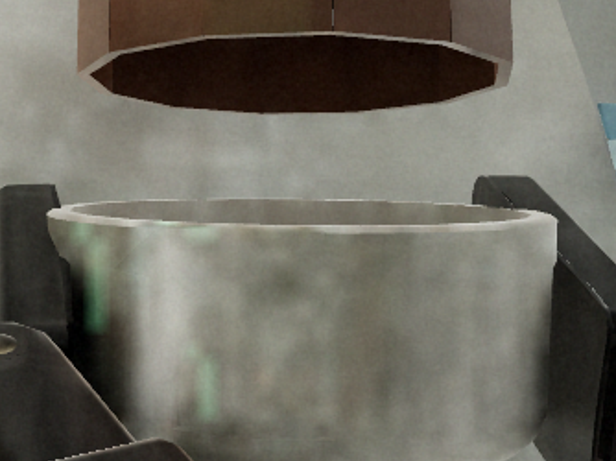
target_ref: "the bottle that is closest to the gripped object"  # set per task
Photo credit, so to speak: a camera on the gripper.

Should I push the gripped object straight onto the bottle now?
No. Tilt the gripped object's rear end 8.5° nearer to the camera, pivoting on its leading end. Then slide it straight on.
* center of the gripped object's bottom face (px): (293, 210)
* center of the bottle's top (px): (289, 81)
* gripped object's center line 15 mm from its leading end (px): (294, 348)
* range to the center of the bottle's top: 15.5 cm
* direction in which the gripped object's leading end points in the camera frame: [0.00, -1.00, 0.06]
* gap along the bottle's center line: 14.4 mm
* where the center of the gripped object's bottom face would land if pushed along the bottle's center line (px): (292, 81)
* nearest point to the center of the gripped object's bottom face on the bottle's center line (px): (290, 210)
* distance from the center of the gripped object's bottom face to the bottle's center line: 0.3 mm
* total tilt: 8.5°
